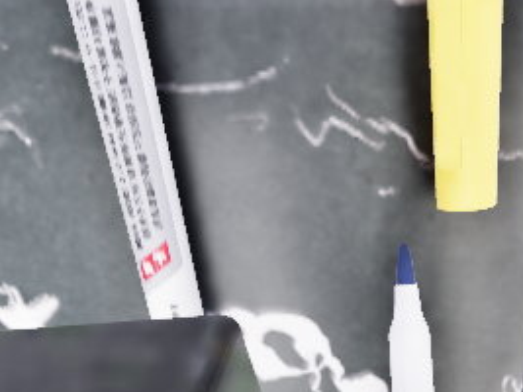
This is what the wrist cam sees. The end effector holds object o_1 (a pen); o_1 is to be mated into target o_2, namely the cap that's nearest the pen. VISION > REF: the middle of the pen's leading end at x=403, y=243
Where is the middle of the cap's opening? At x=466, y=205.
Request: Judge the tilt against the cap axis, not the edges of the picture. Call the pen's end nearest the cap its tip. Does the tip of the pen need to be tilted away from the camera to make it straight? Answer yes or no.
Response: no

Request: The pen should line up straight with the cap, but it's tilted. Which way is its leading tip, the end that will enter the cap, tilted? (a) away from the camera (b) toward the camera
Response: a
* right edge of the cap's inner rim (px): x=492, y=204
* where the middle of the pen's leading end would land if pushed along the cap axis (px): x=401, y=210
